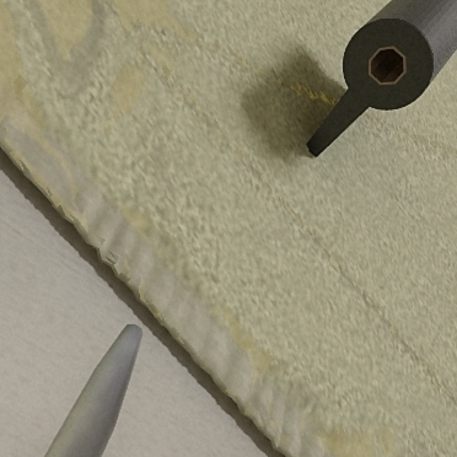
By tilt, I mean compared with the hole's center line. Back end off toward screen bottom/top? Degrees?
Toward screen bottom, 12°
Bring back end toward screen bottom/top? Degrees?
Toward screen top, 12°
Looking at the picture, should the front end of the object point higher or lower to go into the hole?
lower
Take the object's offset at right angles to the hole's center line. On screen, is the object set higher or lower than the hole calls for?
higher
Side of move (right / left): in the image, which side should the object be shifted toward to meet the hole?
Left
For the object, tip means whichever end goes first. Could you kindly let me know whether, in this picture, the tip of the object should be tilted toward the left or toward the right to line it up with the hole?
The tip should be tilted toward the right.
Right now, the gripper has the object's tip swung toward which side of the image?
Left
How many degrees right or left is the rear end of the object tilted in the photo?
5° right.
